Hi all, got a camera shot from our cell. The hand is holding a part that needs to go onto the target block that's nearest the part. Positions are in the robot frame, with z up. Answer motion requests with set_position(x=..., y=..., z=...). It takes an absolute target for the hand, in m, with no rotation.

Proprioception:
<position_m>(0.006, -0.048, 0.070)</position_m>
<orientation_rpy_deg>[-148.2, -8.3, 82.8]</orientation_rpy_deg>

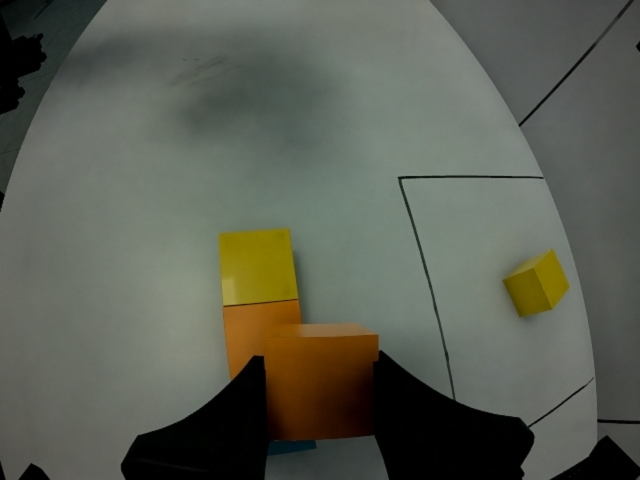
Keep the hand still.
set_position(x=0.006, y=-0.048, z=0.070)
